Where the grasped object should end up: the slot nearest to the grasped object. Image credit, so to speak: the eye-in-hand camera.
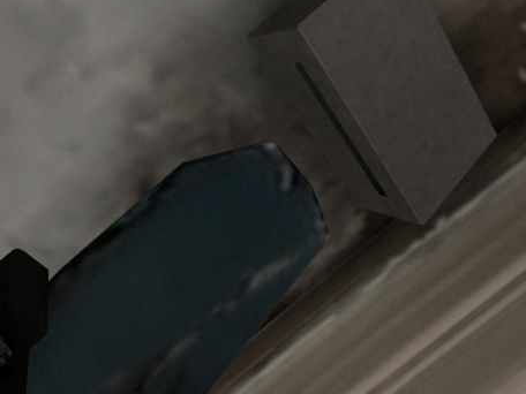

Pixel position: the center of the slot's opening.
[342, 133]
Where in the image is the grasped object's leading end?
[301, 171]
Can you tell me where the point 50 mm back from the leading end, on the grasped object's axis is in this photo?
[116, 359]
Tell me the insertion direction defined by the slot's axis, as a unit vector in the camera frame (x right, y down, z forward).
[0.67, -0.63, 0.38]
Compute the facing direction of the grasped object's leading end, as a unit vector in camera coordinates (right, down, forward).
[0.69, -0.66, 0.30]
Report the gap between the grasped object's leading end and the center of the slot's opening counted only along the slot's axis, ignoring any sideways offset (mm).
16.2 mm
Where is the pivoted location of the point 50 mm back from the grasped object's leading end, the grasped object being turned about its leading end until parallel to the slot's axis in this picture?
[112, 361]
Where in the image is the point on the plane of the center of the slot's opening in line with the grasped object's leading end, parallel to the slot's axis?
[349, 123]
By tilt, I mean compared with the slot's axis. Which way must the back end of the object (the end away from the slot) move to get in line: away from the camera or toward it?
Toward it
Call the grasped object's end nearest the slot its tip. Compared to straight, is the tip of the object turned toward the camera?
Yes
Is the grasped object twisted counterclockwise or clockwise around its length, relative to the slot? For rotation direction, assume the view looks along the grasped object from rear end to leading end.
clockwise
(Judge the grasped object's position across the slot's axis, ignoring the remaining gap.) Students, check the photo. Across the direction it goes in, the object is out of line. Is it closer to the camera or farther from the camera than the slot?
Closer
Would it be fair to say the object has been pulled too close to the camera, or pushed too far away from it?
pulled
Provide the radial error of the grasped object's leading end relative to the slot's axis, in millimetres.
6.4 mm
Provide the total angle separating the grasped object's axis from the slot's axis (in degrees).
5.3°
